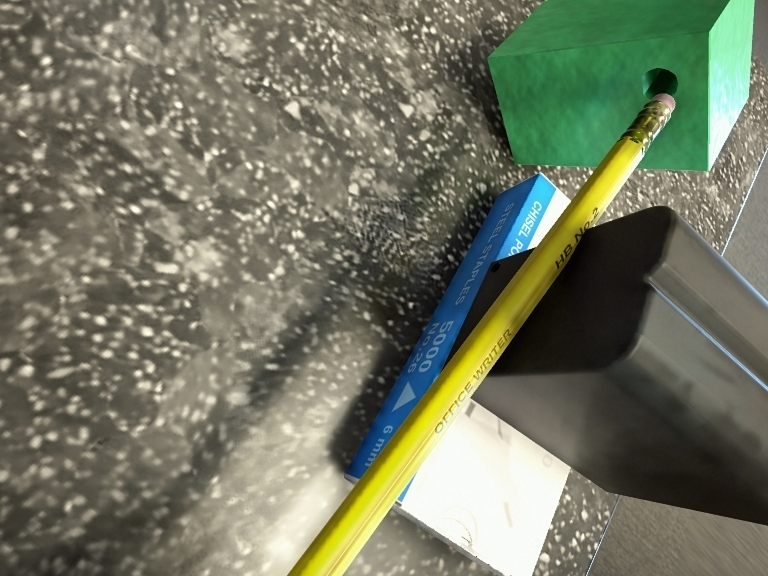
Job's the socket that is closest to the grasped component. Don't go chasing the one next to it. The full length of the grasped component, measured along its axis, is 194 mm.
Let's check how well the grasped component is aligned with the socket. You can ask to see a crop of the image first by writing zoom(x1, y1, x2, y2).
zoom(600, 40, 760, 200)
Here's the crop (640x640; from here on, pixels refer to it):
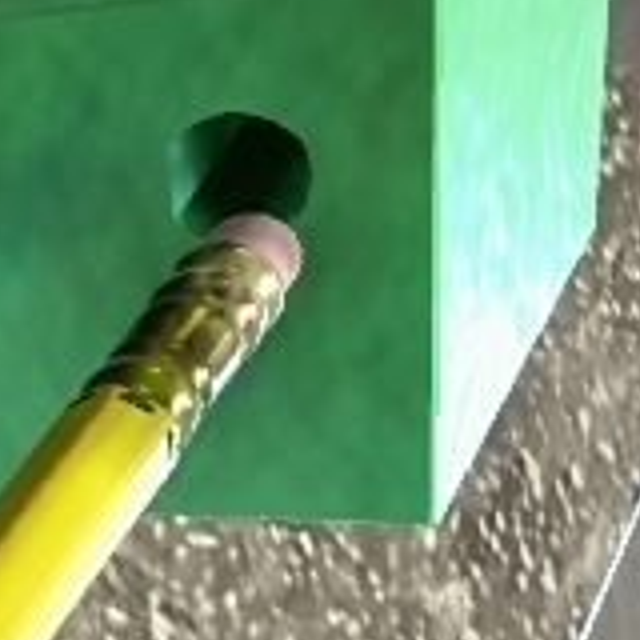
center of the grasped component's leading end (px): (257, 248)
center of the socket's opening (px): (233, 180)
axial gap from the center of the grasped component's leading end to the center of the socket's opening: 0.0052 m
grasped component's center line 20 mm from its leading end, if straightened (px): (146, 417)
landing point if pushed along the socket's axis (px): (283, 208)
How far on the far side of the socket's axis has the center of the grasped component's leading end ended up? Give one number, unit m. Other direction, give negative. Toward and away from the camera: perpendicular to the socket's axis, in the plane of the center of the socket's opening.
0.0003
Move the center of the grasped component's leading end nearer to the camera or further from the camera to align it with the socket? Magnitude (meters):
0.0003 m nearer
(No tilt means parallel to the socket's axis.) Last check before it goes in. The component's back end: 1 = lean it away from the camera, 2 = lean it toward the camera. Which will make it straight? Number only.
2
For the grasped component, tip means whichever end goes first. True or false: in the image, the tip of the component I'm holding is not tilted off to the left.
True
